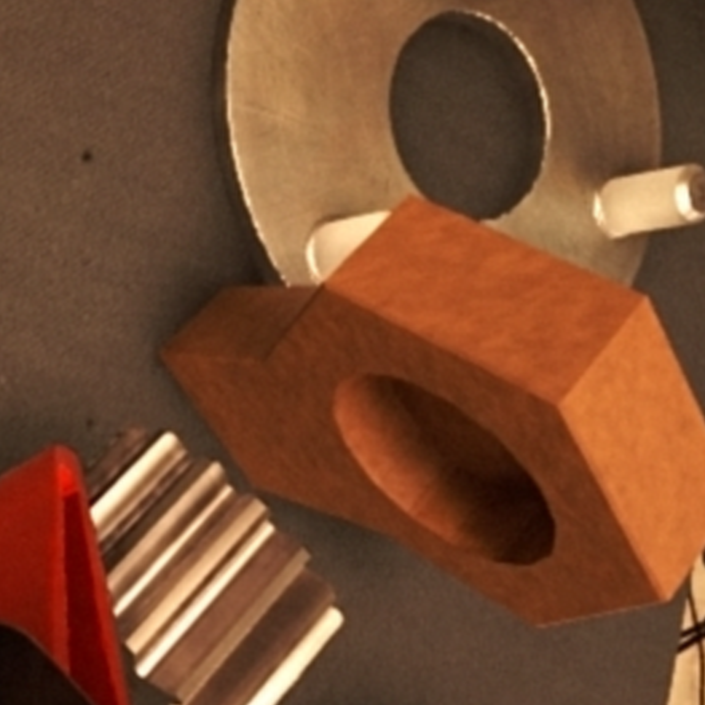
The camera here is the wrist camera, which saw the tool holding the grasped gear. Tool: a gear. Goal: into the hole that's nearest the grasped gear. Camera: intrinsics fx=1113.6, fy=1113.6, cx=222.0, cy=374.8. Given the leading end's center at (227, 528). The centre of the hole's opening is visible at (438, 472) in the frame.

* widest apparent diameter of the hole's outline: 268 px
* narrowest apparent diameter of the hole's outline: 115 px
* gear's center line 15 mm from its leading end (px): (157, 605)
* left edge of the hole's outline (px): (337, 385)
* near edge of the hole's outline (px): (486, 428)
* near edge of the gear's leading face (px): (251, 487)
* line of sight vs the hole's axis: 64°
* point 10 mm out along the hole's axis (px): (402, 515)
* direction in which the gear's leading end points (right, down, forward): [0.65, -0.66, 0.37]
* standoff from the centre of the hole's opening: 34.5 mm
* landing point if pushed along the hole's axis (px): (370, 371)
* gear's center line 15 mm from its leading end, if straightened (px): (157, 604)
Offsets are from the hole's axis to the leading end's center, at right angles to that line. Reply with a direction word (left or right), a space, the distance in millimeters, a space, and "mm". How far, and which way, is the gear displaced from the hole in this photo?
left 18.6 mm
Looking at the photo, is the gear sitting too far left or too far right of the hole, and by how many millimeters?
Too far left, 18.6 mm
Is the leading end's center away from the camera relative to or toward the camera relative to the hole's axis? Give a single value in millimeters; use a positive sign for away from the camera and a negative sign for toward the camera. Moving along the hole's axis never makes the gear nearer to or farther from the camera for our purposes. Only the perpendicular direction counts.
-11.4
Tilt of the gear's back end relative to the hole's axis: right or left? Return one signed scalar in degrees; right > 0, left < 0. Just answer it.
0
